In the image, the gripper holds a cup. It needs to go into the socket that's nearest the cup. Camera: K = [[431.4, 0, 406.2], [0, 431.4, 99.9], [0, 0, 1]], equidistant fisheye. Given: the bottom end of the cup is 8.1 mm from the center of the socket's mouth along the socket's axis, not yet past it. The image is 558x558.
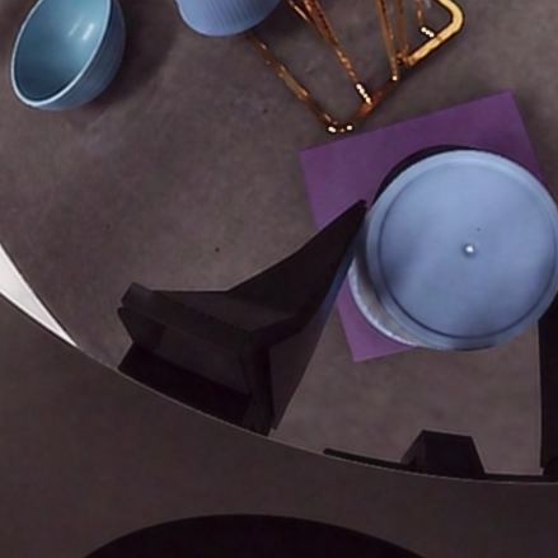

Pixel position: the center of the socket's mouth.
[450, 221]
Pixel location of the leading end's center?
[430, 266]
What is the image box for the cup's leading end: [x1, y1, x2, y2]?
[348, 187, 510, 346]
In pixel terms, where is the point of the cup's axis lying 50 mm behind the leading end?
[442, 260]
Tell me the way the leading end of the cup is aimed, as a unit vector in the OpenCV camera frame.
[-0.04, 0.41, 0.91]
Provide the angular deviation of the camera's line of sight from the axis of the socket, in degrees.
5 degrees
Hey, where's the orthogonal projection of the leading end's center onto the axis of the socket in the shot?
[450, 220]
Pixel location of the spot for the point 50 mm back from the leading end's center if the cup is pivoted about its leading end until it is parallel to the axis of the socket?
[433, 270]
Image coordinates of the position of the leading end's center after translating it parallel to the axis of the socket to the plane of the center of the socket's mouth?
[430, 265]
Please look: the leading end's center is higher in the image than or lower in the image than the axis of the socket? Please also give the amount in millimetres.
lower, 23.8 mm
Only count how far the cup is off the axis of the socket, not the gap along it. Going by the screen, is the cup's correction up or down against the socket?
The correction is up on the screen.
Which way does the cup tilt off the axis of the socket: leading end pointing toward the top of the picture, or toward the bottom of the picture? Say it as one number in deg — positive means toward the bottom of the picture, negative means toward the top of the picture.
5
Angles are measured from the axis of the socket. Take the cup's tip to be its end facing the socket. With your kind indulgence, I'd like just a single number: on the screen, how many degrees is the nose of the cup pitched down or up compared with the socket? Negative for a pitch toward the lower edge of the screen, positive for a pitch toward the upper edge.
-5°
